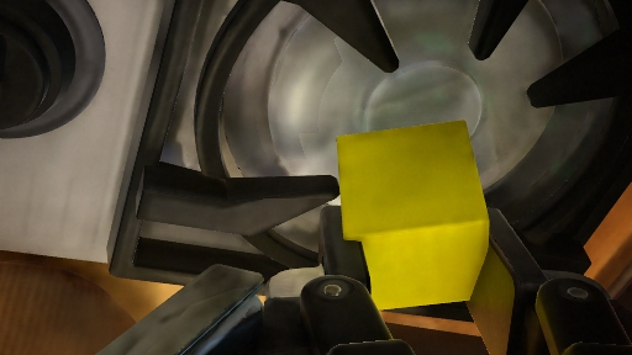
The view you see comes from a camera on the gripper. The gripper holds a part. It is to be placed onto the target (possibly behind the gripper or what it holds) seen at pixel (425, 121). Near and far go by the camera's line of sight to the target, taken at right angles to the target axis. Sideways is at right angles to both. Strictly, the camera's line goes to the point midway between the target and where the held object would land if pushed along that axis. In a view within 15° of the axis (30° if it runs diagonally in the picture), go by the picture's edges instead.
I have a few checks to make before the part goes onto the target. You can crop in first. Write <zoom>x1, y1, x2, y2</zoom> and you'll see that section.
<zoom>160, 0, 500, 340</zoom>
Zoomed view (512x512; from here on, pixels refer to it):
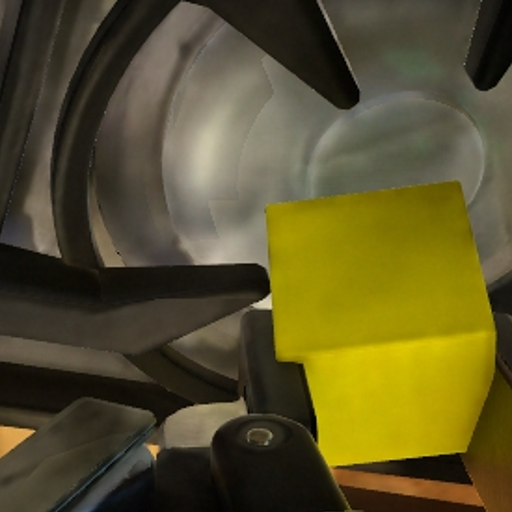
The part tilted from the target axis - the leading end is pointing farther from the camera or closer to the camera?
closer
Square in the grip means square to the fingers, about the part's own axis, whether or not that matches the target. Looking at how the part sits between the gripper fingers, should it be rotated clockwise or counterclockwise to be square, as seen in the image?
Clockwise
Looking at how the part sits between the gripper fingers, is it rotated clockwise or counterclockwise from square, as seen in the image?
Counterclockwise
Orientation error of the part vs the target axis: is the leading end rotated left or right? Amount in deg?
10° right
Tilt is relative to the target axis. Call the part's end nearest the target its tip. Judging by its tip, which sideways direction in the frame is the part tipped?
Right
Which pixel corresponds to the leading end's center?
(367, 254)
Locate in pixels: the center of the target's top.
(400, 182)
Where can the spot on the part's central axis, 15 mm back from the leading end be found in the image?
(378, 328)
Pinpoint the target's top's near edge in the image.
(372, 116)
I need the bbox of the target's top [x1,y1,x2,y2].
[316, 107, 484, 250]
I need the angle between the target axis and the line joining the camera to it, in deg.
38
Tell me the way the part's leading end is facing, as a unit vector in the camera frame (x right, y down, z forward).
[-0.03, -0.75, 0.66]
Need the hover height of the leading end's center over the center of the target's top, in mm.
16.0
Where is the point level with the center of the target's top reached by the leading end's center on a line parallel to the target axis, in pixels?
(344, 197)
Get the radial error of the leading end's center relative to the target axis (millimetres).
9.8
